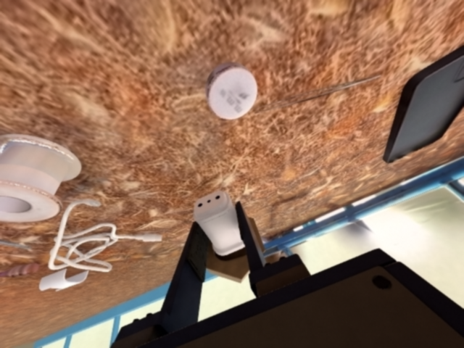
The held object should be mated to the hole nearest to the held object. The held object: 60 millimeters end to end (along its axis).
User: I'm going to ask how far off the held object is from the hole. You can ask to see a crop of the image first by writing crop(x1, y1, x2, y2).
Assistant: crop(200, 180, 300, 280)
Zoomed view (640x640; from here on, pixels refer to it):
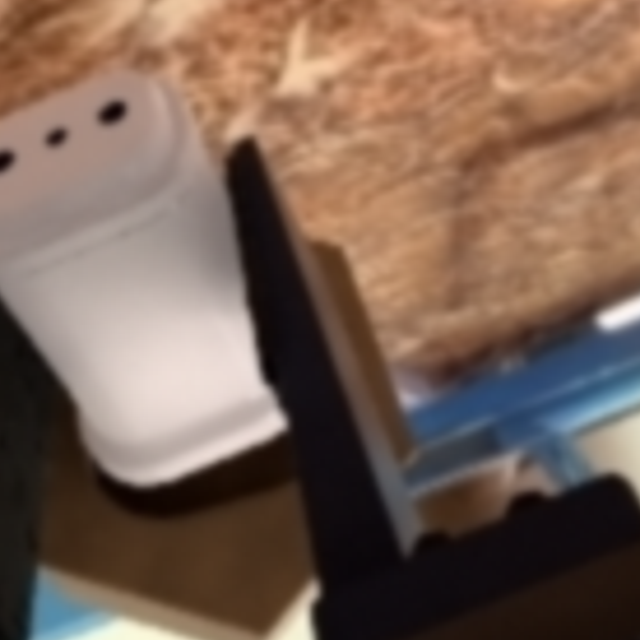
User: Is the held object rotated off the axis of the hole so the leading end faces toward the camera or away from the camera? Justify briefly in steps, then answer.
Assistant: Leading end at (203, 373)
50 mm back along its center line: (83, 181)
If it were straight, that would be at (195, 255)
The difference has a component of 98.2 px away from the camera
At about 6.41 px/mm, that's 98.2 / 6.41 = 15.3 mm
Its rear end leans asin(15.3 / 50) = 18° that way, so its leading end points toward the camera
Final answer: Toward
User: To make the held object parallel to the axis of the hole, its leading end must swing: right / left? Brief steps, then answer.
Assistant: Leading end at (203, 373)
50 mm back along its center line: (83, 181)
If it were straight, that would be at (195, 255)
The difference has a component of 112.0 px left
At about 6.92 px/mm, that's 112.0 / 6.92 = 16.2 mm
Its rear end leans asin(16.2 / 50) = 19° that way, so its leading end points right
Final answer: Left
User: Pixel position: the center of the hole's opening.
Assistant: (203, 389)
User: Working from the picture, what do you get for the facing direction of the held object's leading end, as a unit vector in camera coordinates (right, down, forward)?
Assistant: [0.36, 0.79, 0.50]
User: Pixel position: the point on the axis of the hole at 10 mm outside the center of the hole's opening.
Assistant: (202, 372)
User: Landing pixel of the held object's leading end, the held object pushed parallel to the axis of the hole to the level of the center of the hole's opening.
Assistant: (204, 391)
